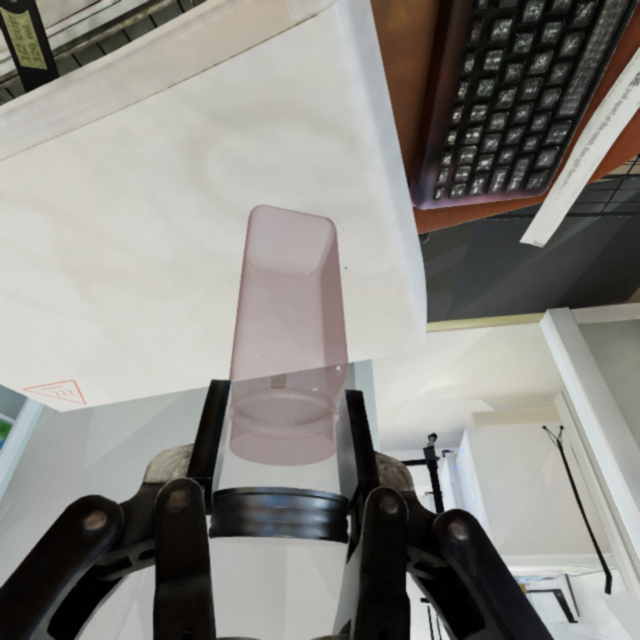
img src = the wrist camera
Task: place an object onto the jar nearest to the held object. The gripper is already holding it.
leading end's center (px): (280, 499)
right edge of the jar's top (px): (337, 451)
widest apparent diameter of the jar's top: 107 px
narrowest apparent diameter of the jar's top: 36 px
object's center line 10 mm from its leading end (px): (278, 534)
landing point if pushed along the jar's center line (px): (283, 449)
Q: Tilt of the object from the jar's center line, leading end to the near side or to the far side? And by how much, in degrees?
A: near side, 4°
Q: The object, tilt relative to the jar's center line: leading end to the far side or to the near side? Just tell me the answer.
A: near side
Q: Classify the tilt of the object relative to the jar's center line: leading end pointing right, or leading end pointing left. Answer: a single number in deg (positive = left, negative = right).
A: -1
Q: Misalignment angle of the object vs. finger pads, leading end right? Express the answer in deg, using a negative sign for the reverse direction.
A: 1
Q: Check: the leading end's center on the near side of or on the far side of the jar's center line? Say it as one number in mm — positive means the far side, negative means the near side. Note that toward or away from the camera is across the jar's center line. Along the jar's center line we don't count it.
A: -0.6
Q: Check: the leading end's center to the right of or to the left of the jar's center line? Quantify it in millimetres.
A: right, 0.1 mm
